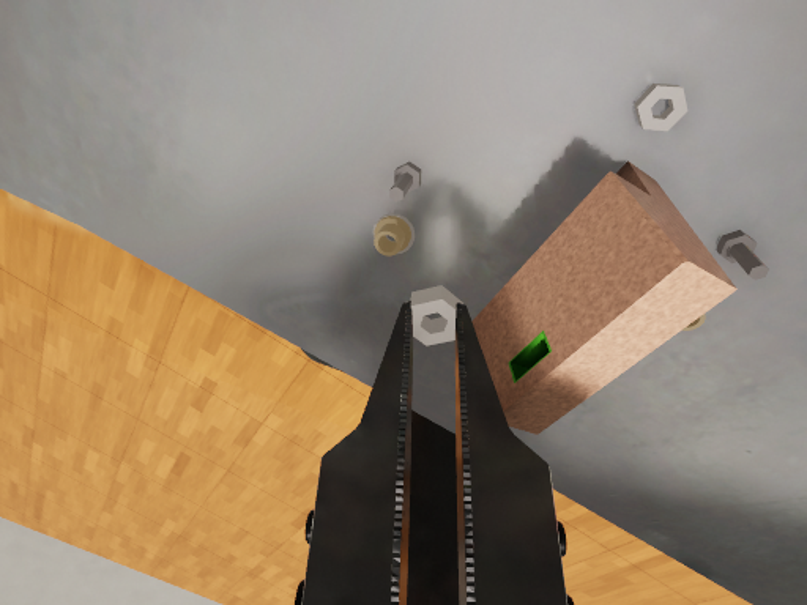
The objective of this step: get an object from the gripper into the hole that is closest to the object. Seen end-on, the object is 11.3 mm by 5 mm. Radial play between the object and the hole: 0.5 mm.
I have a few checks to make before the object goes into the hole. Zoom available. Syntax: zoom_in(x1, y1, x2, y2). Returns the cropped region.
zoom_in(370, 190, 620, 440)
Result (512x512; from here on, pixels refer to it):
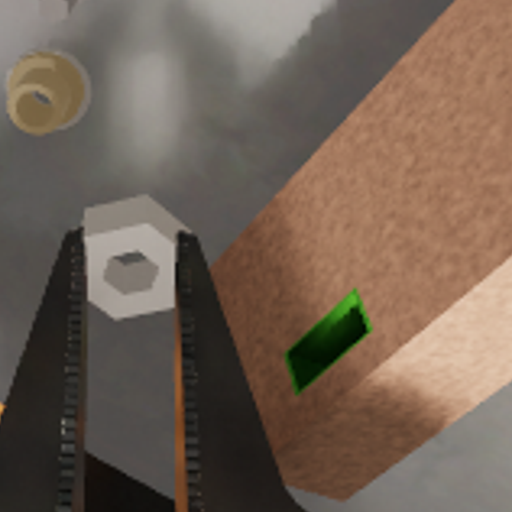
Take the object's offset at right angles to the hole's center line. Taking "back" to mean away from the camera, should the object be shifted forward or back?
back
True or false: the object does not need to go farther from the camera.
False
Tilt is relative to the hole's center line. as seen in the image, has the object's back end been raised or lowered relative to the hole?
it's been raised.
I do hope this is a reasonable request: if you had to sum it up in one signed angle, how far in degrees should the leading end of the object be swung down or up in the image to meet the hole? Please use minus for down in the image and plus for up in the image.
+15°
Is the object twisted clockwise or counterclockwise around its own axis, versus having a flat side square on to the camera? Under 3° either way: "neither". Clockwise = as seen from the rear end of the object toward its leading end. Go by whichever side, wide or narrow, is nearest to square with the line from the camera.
clockwise
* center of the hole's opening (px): [325, 342]
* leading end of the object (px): [174, 292]
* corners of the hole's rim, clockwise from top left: [287, 352], [353, 292], [368, 331], [298, 392]
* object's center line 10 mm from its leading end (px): [106, 239]
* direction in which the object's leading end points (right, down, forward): [0.74, 0.57, 0.36]
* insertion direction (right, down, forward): [0.87, 0.33, 0.37]
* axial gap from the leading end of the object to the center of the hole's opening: 23 mm
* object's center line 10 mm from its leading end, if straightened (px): [93, 262]
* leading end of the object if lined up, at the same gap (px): [162, 282]
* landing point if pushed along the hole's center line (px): [340, 353]
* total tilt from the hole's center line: 15°
